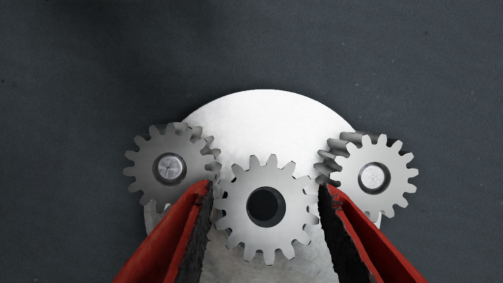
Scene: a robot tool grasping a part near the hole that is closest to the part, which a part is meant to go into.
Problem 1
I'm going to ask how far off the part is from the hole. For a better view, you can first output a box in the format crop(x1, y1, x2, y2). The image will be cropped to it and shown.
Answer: crop(160, 53, 390, 283)
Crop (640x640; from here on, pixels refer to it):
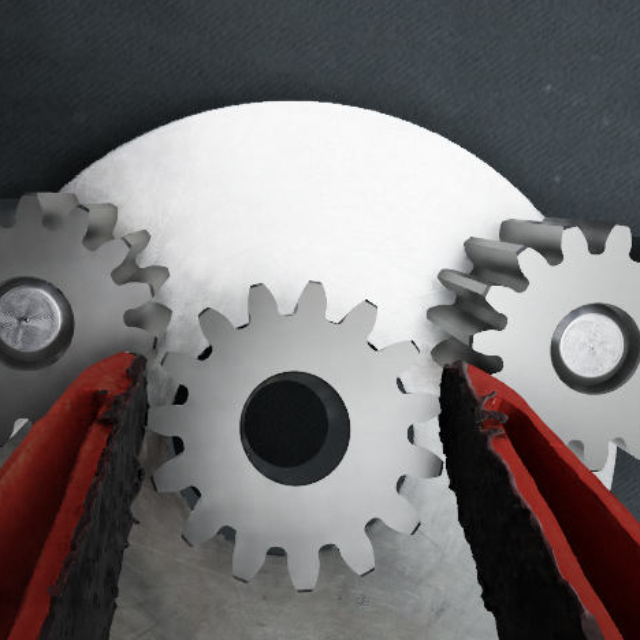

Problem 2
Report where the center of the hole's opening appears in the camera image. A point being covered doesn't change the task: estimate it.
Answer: (290, 437)

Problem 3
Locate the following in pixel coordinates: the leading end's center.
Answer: (286, 423)

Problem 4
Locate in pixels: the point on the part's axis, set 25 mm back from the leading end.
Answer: (294, 427)

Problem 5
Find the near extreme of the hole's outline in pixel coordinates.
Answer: (264, 318)

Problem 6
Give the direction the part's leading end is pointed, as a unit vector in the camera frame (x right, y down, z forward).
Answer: [0.00, 0.24, 0.97]

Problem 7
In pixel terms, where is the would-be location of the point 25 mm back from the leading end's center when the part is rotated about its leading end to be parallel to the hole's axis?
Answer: (299, 484)

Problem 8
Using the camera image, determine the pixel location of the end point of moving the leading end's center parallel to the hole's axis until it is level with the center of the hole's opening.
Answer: (279, 393)

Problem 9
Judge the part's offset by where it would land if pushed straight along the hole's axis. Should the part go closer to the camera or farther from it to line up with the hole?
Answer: Farther

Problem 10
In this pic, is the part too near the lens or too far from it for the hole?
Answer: Too near

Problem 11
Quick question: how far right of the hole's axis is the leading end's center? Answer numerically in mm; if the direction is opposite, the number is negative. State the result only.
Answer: -0.3

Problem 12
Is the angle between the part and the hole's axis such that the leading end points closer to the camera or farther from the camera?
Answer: farther

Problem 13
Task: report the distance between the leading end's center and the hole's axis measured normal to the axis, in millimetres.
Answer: 9.6 mm
